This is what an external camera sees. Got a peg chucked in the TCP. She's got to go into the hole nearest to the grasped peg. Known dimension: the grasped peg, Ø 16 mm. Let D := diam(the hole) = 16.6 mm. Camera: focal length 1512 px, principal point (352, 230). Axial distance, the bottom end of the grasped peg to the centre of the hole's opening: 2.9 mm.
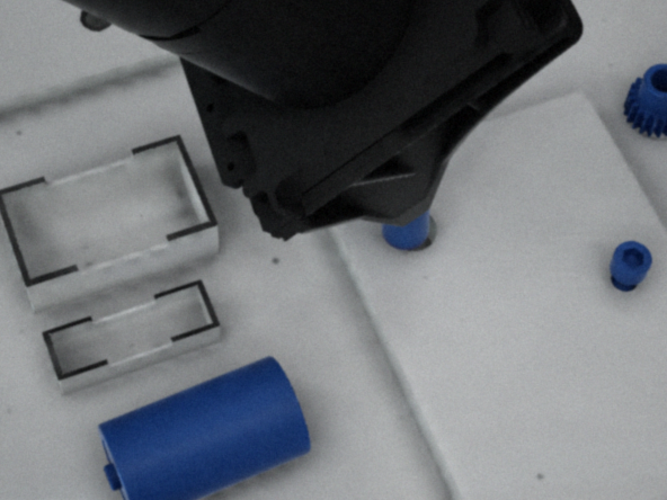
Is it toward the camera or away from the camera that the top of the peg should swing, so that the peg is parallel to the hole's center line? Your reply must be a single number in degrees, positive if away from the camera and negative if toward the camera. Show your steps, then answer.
Bottom at (405, 230)
10 mm back along its center line: (405, 215)
If it were straight, that would be at (407, 214)
The difference has a component of 0.8 px toward the camera
At about 2.58 px/mm, that's 0.8 / 2.58 = 0.3 mm
Its top leans asin(0.3 / 10) = 2° that way, so its bottom points away from the camera
Final answer: 2

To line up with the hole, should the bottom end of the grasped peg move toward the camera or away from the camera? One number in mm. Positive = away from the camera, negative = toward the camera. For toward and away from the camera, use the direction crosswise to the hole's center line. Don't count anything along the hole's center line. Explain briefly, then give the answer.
Bottom at (405, 230), hole at (412, 229)
Gap along the axis ≈ 2.9 mm
Pushed straight in, it lands at (404, 234)
Its miss has a component of 6.2 px toward the camera
Scale that way ≈ 2.53 px/mm
Offset = 6.2 / 2.53 = 2.5 mm
Final answer: 2.5

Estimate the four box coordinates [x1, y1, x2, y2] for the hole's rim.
[387, 208, 436, 250]

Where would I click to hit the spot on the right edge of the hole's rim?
(436, 233)

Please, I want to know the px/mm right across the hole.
2.9

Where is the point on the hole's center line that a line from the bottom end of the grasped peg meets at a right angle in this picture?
(412, 224)
